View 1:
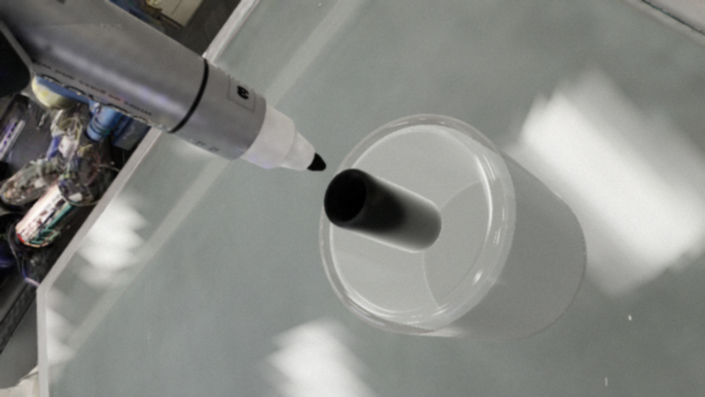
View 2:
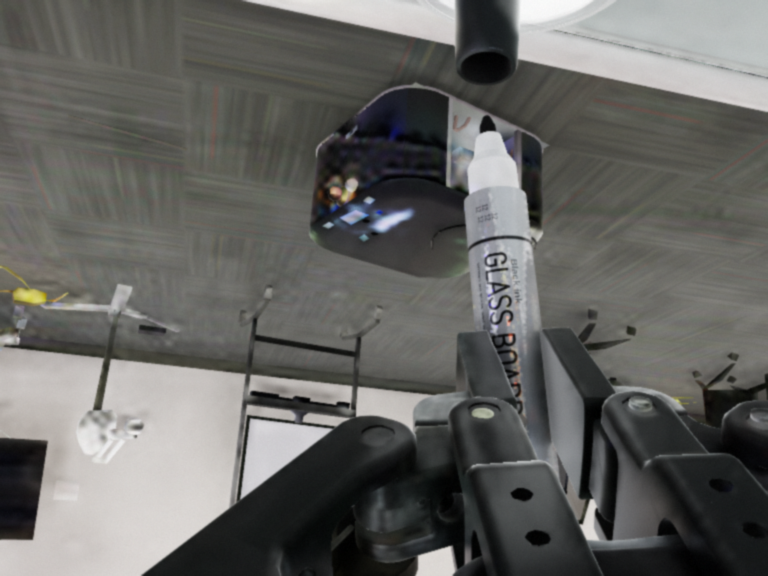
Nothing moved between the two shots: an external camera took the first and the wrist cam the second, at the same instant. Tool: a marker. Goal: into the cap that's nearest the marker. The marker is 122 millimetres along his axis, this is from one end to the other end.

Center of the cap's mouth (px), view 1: (345, 197)
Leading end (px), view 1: (324, 167)
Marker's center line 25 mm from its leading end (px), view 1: (238, 123)
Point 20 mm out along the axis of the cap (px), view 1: (291, 175)
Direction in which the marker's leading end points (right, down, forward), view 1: [0.66, 0.32, 0.68]
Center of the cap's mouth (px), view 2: (486, 67)
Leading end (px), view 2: (486, 116)
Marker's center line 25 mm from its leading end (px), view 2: (495, 202)
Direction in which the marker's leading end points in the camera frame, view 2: [-0.05, -0.95, 0.32]
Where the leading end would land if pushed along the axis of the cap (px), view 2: (486, 78)
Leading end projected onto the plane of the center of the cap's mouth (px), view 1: (353, 180)
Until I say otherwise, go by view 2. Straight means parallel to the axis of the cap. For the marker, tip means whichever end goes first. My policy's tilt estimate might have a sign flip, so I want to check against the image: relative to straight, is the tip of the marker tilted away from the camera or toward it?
The tip is tilted toward the camera.
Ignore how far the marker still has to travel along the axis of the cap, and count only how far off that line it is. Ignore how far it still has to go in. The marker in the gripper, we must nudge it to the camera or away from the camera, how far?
To the camera, 4.7 mm.
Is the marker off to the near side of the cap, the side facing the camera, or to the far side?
far
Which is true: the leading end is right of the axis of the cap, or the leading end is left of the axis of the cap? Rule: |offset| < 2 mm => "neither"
neither
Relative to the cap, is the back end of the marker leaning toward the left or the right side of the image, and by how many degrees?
Toward the right side, 5.9 degrees
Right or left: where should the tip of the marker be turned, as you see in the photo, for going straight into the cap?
right
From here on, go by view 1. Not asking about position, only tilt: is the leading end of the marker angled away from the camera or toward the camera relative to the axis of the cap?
Toward
